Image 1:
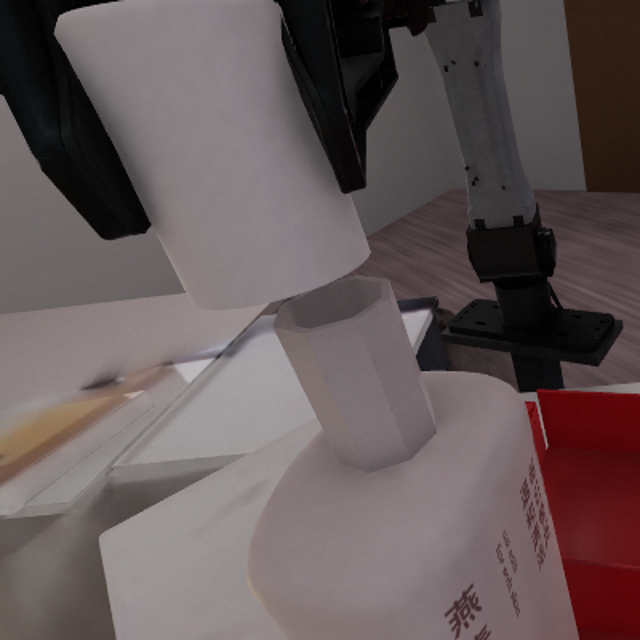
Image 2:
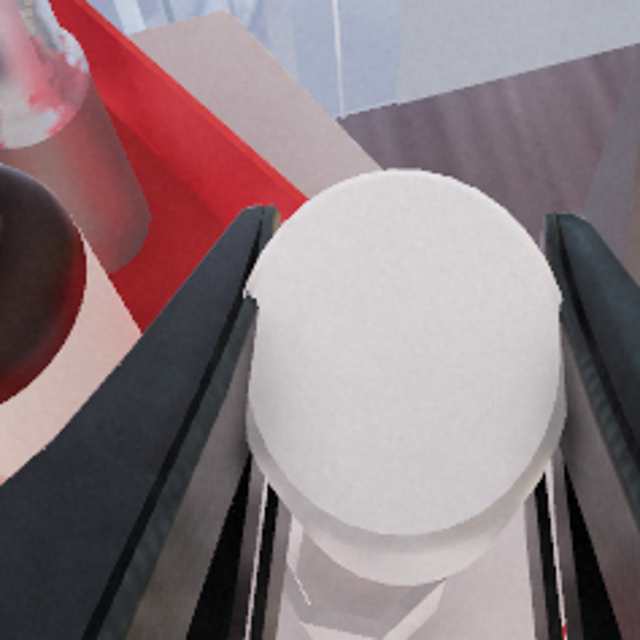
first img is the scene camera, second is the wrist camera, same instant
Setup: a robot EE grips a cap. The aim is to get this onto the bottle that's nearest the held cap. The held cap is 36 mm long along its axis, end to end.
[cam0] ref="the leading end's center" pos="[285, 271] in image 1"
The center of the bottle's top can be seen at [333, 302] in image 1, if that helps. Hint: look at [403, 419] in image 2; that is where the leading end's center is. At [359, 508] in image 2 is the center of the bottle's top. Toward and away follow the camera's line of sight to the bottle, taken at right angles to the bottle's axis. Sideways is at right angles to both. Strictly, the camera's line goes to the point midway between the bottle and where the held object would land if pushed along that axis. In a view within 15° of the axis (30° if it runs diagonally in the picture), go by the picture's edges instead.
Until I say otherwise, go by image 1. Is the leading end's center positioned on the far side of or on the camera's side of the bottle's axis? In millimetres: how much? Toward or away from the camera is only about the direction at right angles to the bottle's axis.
Camera's side, 5.6 mm
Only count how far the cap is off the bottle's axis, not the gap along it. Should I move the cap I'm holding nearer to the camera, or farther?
I should move it farther.
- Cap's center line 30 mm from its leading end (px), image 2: [402, 355]
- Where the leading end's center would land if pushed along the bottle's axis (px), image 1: [309, 324]
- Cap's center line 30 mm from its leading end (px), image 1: [196, 62]
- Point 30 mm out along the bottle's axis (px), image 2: [350, 444]
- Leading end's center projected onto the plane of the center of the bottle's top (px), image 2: [402, 440]
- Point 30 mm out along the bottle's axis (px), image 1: [261, 127]
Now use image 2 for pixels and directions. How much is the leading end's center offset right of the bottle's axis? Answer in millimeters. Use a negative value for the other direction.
4.6
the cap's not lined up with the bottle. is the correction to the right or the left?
to the left
